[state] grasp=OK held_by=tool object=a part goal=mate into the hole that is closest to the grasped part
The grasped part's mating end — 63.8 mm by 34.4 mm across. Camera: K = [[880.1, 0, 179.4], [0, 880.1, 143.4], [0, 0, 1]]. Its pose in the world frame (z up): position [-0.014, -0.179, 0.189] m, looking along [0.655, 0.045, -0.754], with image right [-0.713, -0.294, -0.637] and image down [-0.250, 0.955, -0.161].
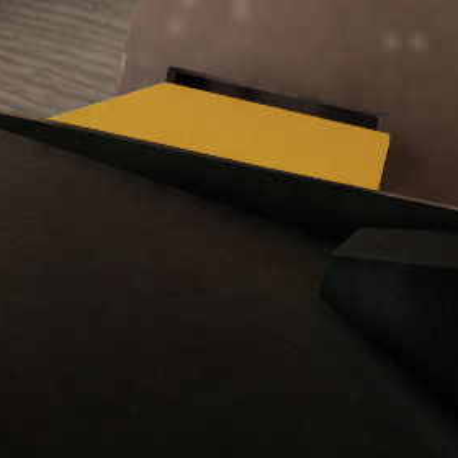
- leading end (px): (235, 305)
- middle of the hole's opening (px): (239, 288)
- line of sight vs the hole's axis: 11°
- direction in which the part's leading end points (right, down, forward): [0.27, -0.15, 0.95]
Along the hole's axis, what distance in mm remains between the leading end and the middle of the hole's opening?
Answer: Can't tell exactly when looking along the axis: roughly 4 to 20 mm. A look from the side would settle it.
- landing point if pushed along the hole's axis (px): (235, 292)
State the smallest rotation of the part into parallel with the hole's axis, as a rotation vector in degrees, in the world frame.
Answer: [8, -9, 6]
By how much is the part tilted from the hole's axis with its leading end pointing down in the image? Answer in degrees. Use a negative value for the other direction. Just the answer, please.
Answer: -7
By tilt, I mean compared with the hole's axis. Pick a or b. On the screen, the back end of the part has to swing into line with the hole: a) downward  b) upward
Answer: b
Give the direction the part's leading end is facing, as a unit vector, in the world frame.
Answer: [0.47, -0.18, -0.87]
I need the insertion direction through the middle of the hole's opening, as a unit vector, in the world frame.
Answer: [0.61, 0.00, -0.79]
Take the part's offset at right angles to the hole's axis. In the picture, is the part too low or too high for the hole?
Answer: It's too low in the picture.
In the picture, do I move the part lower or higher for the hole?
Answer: Move it higher in the picture.
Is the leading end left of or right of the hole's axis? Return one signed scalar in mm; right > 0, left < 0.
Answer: -0.7
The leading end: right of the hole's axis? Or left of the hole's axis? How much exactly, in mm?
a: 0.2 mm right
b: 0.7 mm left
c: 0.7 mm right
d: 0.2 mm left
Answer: b
